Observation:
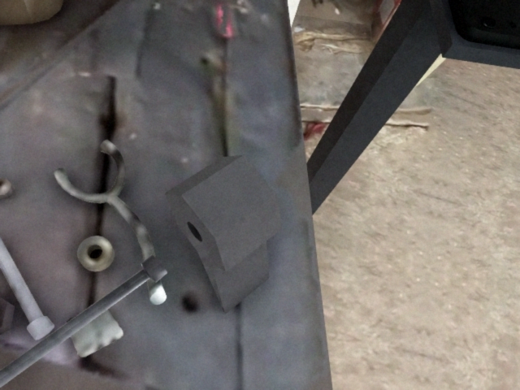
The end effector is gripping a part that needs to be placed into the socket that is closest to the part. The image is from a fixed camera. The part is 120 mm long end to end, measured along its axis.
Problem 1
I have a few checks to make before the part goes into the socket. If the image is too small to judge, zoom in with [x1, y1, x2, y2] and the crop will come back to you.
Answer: [50, 150, 250, 350]
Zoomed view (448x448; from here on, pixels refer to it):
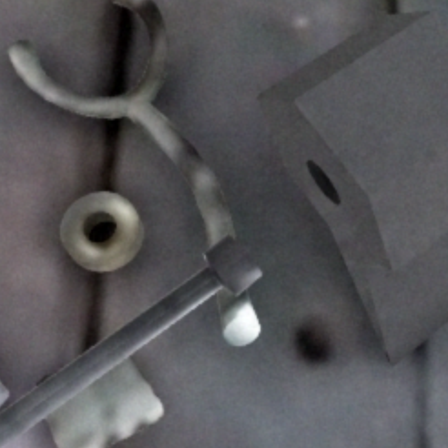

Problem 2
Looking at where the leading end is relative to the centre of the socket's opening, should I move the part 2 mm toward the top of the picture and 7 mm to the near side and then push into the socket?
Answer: No. That move goes the wrong way. Tilt the part's rear end 4 degrees to the near side, pivoting on its leading end. Shift the part 2 mm toward the top of the picture and 7 mm to the far side. Then slide it straight in.
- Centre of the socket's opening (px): [323, 182]
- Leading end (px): [246, 253]
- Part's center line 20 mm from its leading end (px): [119, 346]
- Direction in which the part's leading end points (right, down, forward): [0.76, -0.56, 0.33]
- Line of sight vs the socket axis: 76 degrees

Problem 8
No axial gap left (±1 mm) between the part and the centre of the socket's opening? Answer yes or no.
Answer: No
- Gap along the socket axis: 16 mm
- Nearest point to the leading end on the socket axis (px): [232, 245]
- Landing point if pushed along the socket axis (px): [341, 186]
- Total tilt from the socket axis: 4 degrees
